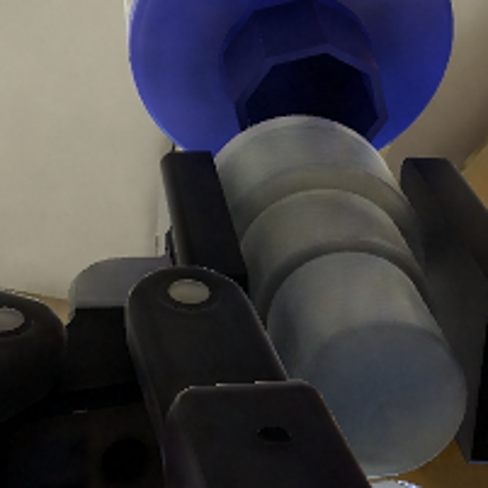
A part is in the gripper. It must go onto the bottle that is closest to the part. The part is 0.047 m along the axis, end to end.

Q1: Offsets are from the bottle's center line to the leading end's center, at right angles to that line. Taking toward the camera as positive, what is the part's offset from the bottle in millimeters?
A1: -6.6 mm

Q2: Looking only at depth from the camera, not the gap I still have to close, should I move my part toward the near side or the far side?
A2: Toward the near side.

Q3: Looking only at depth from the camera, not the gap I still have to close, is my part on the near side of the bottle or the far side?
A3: It's on the far side.

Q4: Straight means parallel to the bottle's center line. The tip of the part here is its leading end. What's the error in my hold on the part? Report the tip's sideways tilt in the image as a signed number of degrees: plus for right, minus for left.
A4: -4°

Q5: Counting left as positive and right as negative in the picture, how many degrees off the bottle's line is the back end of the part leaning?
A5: -4°

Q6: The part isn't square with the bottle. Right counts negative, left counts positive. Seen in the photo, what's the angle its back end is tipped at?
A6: -4°

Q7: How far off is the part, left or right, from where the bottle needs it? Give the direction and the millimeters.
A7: 5.9 mm left

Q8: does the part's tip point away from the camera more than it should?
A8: yes

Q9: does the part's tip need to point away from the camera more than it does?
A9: no

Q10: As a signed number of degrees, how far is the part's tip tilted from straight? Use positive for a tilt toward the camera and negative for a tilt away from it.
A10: -14°
